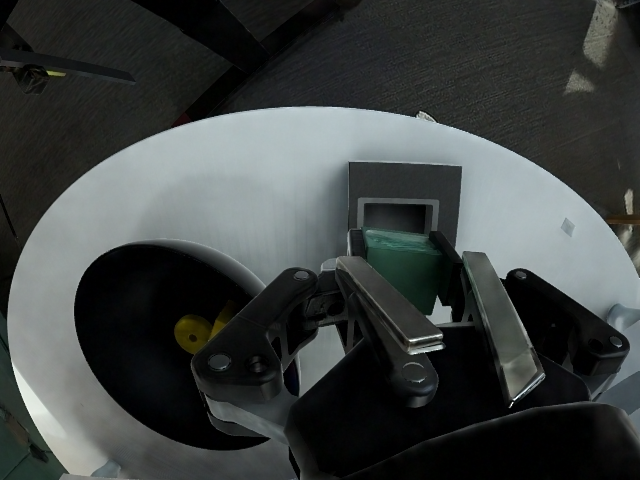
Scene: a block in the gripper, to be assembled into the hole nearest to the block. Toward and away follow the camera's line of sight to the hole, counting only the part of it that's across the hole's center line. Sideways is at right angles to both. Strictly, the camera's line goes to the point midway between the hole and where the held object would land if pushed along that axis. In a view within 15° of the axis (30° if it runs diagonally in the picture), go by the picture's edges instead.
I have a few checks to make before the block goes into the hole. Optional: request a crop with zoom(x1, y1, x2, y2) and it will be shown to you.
zoom(300, 180, 470, 350)
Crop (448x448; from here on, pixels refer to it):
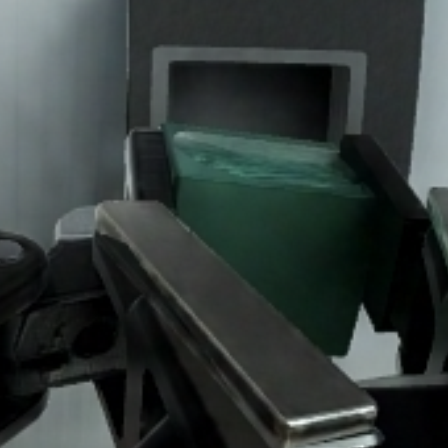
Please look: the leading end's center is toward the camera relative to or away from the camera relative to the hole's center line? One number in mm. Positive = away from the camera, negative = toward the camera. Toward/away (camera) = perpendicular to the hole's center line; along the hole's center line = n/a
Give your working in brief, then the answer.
Leading end at (236, 203), hole at (257, 139)
Gap along the axis ≈ 24.0 mm
Pushed straight in, it lands at (223, 168)
Its miss has a component of 11.9 px away from the camera
Scale that way ≈ 4.07 px/mm
Offset = 11.9 / 4.07 = 2.9 mm
=> 2.9
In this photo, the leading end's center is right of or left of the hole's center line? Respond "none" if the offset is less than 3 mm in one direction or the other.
left
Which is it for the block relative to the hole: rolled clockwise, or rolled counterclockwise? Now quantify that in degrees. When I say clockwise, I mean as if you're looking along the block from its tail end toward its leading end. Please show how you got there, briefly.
Across its leading end, its midline runs from (148, 193) to (320, 212)
Matched to the hole, that would run from (147, 203) to (321, 203)
So it's rolled about 7° clockwise
=> clockwise, 7°
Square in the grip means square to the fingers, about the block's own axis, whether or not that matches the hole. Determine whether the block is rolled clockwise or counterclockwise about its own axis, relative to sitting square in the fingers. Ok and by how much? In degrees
clockwise, 6°
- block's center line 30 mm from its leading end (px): (262, 259)
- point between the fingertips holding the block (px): (249, 173)
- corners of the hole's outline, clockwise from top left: (168, 60), (351, 65), (338, 214), (163, 212)
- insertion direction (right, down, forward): [0.08, -0.29, 0.96]
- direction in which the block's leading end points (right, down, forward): [0.04, -0.28, 0.96]
